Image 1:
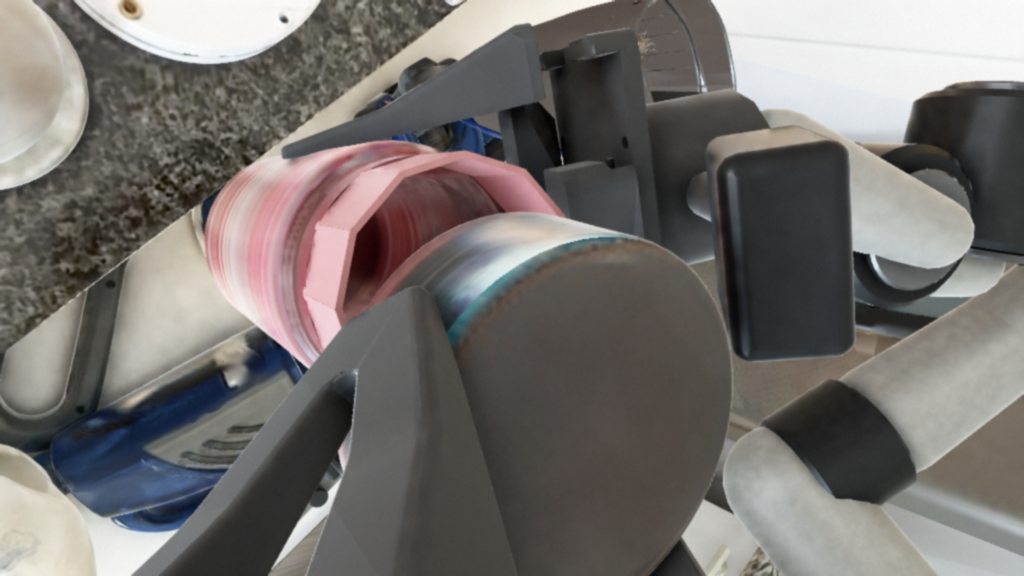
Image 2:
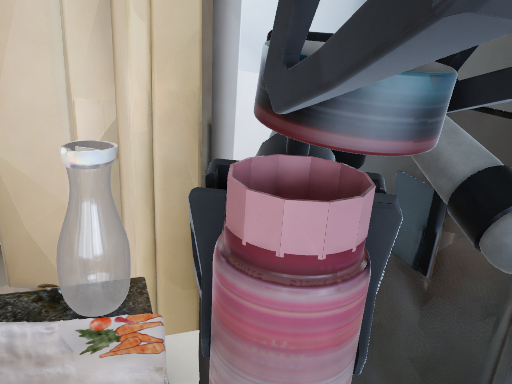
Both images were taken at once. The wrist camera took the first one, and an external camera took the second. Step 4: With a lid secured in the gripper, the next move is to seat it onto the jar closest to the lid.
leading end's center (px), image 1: (506, 387)
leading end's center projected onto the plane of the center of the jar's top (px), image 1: (449, 360)
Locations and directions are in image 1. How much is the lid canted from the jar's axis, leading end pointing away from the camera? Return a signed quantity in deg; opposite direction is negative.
1
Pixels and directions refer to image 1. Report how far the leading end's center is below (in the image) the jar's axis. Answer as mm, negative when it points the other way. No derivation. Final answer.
15.3
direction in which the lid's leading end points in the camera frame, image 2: [-0.13, 0.90, 0.41]
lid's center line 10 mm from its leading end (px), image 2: (348, 98)
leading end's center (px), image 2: (342, 126)
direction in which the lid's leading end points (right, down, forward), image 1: [-0.50, -0.22, 0.84]
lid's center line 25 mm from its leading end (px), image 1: (589, 445)
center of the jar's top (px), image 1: (471, 290)
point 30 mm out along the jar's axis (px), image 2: (308, 97)
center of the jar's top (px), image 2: (299, 173)
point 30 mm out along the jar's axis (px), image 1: (557, 315)
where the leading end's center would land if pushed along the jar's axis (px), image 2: (334, 183)
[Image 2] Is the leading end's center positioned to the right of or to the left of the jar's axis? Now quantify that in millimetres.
right, 13.5 mm
